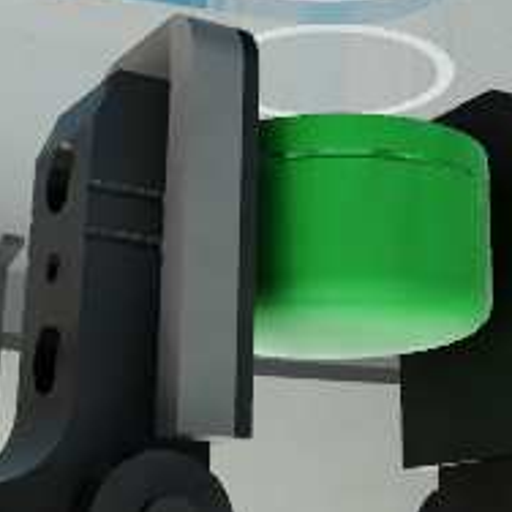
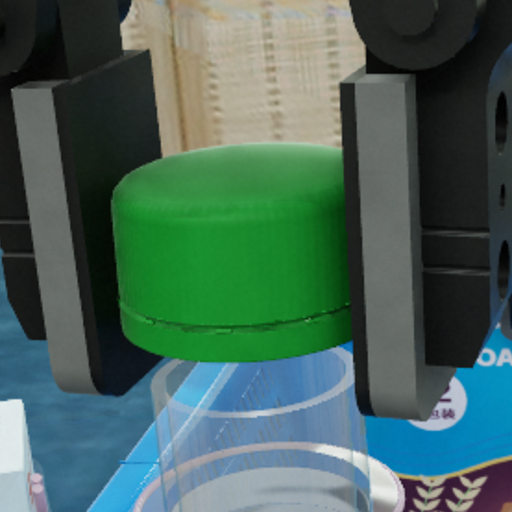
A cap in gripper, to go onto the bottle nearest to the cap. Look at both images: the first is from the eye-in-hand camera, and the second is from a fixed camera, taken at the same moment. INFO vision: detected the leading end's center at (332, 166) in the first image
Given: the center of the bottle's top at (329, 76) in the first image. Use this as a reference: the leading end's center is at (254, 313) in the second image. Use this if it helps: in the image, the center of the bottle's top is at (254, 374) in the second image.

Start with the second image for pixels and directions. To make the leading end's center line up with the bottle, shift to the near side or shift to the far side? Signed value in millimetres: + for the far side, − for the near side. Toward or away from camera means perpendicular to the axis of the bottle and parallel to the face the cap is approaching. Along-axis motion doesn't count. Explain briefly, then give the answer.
The second image: leading end at (254, 313), bottle at (254, 374)
The first image: leading end at (332, 166), bottle at (329, 76)
Let g be the gap along the axis, d the offset away from the second image's camera, and s the offset to the right in the second image
s ≈ 0.8 mm
In the second image it looks 6.9 mm out along the axis: 0.93 g + 0.37 d = 6.9
In the first image it looks 8.9 mm out along the axis: 0.92 g - 0.38 d + 0.07 s = 8.9
Solving: g = 8.5 mm, d = -2.7 mm
Final answer: +2.7

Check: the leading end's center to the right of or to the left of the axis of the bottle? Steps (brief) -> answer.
Leading end at (254, 313), bottle at (254, 374)
Gap along the axis ≈ 8.5 mm
Pushed straight on, it lands at (261, 382)
Its miss has a component of 6.7 px right
Scale that way ≈ 8.52 px/mm
Offset = 6.7 / 8.52 = 0.8 mm
Final answer: Right

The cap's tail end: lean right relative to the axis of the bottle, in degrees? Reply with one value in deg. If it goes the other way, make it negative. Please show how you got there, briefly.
Leading end at (254, 313)
10 mm back along its center line: (247, 230)
If it were straight, that would be at (246, 230)
The difference has a component of 1.4 px right
At about 8.88 px/mm, that's 1.4 / 8.88 = 0.2 mm
Its tail end leans asin(0.2 / 10) = 1° that way, so its leading end points left
Final answer: +1

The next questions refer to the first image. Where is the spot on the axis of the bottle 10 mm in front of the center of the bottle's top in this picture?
(329, 171)

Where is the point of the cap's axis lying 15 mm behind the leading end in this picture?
(334, 314)

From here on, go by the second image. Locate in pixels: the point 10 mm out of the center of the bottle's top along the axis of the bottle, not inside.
(245, 295)

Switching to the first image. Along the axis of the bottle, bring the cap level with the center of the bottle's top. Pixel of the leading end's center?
(332, 87)
